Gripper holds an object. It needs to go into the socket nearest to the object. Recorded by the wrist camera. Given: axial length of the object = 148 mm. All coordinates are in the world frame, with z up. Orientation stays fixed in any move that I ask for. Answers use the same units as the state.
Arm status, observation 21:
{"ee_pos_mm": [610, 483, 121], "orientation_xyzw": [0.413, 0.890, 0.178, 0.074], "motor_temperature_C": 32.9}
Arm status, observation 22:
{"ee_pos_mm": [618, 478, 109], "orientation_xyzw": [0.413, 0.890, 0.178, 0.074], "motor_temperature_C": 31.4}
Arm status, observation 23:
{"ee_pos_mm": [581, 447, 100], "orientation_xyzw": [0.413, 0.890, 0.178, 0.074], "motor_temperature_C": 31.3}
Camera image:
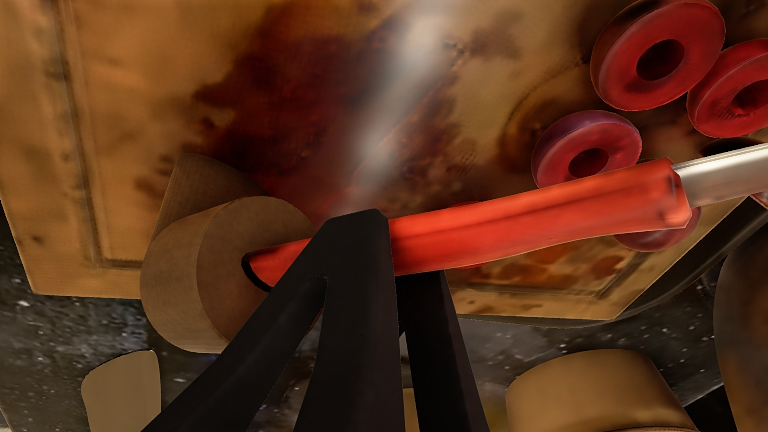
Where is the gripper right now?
[581, 447, 100]
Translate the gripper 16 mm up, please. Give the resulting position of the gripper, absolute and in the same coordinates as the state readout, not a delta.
[581, 447, 116]
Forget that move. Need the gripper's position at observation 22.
[618, 478, 109]
